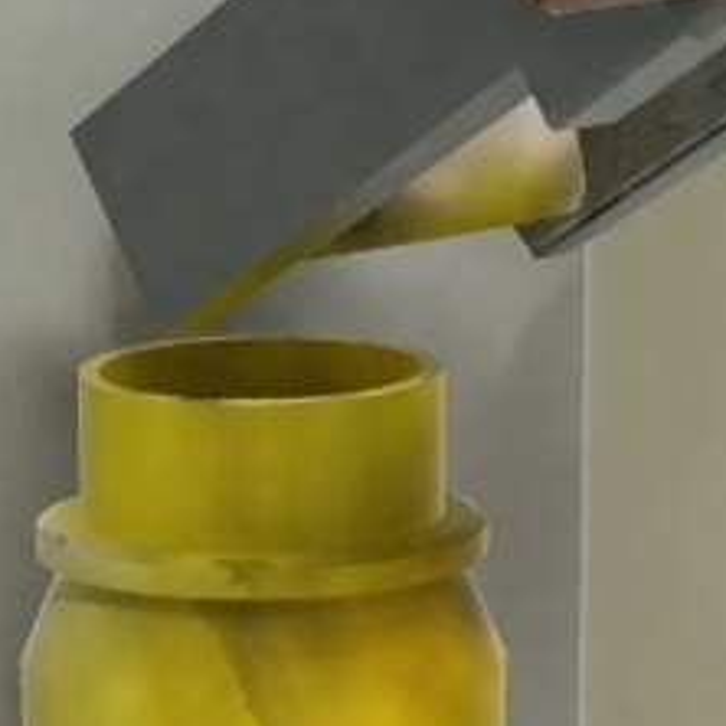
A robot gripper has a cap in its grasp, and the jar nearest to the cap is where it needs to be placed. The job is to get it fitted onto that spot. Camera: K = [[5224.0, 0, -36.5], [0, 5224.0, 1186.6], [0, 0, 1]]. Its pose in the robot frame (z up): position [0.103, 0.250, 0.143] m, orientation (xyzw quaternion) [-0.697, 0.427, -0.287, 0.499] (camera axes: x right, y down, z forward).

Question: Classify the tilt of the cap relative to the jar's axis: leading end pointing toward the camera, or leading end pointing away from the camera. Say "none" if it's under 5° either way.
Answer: toward

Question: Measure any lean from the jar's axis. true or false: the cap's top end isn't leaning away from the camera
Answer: false

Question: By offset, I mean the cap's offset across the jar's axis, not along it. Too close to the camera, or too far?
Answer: Too far.

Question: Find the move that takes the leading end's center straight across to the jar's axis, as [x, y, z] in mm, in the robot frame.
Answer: [-11.3, 3.5, 0.0]

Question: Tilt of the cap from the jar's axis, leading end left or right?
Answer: right

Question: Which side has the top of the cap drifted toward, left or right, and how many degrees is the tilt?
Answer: Left, 8.4°

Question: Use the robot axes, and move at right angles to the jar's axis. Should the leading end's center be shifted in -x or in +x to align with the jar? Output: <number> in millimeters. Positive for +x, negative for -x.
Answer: -11.3

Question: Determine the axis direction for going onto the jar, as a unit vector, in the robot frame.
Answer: [0.00, 0.00, -1.00]

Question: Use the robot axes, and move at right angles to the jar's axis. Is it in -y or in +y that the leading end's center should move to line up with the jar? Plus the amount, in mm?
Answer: 3.5 mm +y

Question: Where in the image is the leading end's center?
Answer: (370, 242)

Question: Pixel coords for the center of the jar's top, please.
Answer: (260, 368)

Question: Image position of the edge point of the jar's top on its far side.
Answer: (262, 334)

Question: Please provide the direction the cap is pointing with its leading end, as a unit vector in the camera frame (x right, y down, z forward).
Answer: [0.16, 0.97, 0.20]

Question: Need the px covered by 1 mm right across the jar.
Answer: 14.1

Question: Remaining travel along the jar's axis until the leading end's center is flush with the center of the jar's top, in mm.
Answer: 7.3 mm

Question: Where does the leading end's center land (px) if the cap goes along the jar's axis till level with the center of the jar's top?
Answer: (370, 343)
